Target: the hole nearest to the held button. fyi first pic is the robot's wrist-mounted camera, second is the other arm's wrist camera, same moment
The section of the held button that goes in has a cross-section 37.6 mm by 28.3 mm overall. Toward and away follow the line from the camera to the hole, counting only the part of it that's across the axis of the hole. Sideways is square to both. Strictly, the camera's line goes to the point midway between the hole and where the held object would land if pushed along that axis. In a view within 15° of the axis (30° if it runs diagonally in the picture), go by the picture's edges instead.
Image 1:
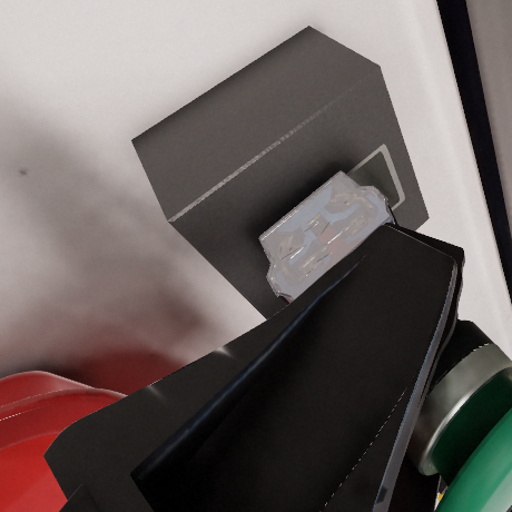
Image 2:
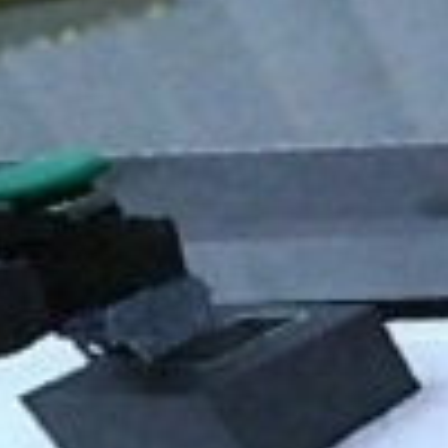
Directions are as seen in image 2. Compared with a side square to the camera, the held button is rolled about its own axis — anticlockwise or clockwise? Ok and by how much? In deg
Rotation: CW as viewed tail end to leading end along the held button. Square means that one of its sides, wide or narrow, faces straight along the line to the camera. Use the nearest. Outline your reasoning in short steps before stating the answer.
Across its leading end, its midline runs from (117,361) to (193,321)
Square to the camera, that would run from (105,358) to (205,324)
So it's rolled about 33° anticlockwise
Final answer: 33° anticlockwise

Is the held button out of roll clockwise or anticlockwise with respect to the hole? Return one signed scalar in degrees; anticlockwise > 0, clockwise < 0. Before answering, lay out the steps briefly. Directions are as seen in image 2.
Across its leading end, its midline runs from (117,361) to (193,321)
Matched to the hole, that would run from (116,361) to (194,321)
So it's rolled about 2° anticlockwise
Final answer: +2

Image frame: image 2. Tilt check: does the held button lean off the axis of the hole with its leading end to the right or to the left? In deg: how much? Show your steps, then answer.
Leading end at (156,341)
50 mm back along its center line: (76,229)
If it were straight, that would be at (78,228)
The difference has a component of 2.6 px to the left
At about 3.79 px/mm, that's 2.6 / 3.79 = 0.7 mm
Its tail end leans asin(0.7 / 50) = 1° that way, so its leading end points to the right
Final answer: 1° right

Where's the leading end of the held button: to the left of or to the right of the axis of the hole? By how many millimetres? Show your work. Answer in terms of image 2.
Leading end at (156,341), hole at (226,339)
Gap along the axis ≈ 6.7 mm
Pushed straight in, it lands at (166,355)
Its miss has a component of 60.5 px to the left
Scale that way ≈ 3.41 px/mm
Offset = 60.5 / 3.41 = 17.7 mm
Final answer: 17.7 mm left

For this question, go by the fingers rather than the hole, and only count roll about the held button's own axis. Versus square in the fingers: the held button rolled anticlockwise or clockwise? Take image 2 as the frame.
anticlockwise

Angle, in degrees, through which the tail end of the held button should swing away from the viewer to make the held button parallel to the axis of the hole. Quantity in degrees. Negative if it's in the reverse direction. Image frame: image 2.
+1

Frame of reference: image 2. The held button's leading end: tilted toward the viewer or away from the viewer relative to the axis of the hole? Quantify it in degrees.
1° away
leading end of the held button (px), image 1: (318,227)
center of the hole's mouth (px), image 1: (349,212)
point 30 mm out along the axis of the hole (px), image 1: (406,271)
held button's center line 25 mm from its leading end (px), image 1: (365,285)
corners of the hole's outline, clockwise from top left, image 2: (144,364), (242,315), (303,315), (209,364)
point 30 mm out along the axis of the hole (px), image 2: (183,274)
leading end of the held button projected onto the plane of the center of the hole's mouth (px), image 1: (307,214)
